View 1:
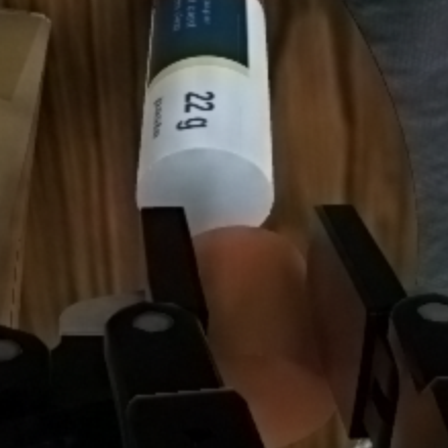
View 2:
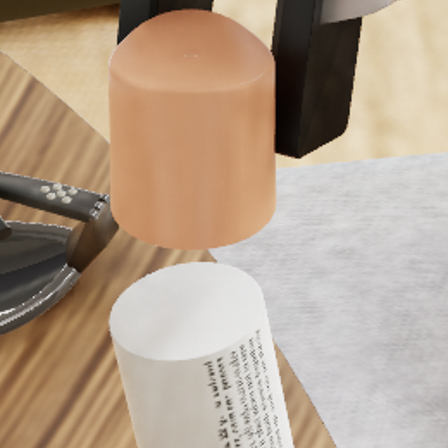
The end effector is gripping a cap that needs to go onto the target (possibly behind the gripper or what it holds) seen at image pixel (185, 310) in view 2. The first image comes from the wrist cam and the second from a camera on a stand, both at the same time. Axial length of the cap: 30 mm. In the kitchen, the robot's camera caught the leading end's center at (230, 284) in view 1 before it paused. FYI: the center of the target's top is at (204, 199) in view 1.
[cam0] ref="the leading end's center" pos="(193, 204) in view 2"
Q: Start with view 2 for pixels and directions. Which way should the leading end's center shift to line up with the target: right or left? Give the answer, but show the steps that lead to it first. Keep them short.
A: Leading end at (193, 204), target at (185, 310)
Gap along the axis ≈ 22.6 mm
Pushed straight on, it lands at (216, 310)
Its miss has a component of 29.6 px right
Scale that way ≈ 5.86 px/mm
Offset = 29.6 / 5.86 = 5.1 mm
Answer: left
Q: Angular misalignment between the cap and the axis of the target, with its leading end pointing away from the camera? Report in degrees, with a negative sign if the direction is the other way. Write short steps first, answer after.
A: If it were straight, the cap would be seen about 54° from end-on
It's seen about 57° from end-on
Its tail end leans 57 - 54 = 3° away from the camera, so its leading end points towards the camera
Answer: -3
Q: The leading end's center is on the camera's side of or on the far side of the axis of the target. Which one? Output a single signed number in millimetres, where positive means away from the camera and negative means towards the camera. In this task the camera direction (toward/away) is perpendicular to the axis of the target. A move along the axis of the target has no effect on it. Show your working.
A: View 2: leading end at (193, 204), target at (185, 310)
View 1: leading end at (230, 284), target at (204, 199)
Let g be the gap along the axis, d the offset away from view 2's camera, and s the offset to the right in view 2
s ≈ 5.1 mm
In view 2 it looks 16.8 mm out along the axis: 0.79 g + 0.61 d = 16.8
In view 1 it looks 15.1 mm out along the axis: 0.7 g - 0.6 d - 0.38 s = 15.1
Solving: g = 22.7 mm, d = -1.9 mm
Answer: -1.9
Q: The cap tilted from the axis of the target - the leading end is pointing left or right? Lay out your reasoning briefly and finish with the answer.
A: Leading end at (193, 204)
20 mm back along its center line: (191, 102)
If it were straight, that would be at (172, 107)
The difference has a component of 19.7 px right
At about 6.12 px/mm, that's 19.7 / 6.12 = 3.2 mm
Its tail end leans asin(3.2 / 20) = 9° that way, so its leading end points left
Answer: left
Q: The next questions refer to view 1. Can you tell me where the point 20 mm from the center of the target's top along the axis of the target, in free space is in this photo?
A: (201, 276)
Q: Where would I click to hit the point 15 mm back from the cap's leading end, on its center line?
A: (240, 344)
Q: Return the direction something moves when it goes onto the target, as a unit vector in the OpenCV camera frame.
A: [0.13, -0.65, 0.75]
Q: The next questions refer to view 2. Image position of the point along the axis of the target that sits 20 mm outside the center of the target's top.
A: (165, 217)
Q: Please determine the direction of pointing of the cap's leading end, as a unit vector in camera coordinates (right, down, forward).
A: [0.01, 0.83, 0.56]
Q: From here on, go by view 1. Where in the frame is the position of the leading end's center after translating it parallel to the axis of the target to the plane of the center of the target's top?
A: (231, 195)
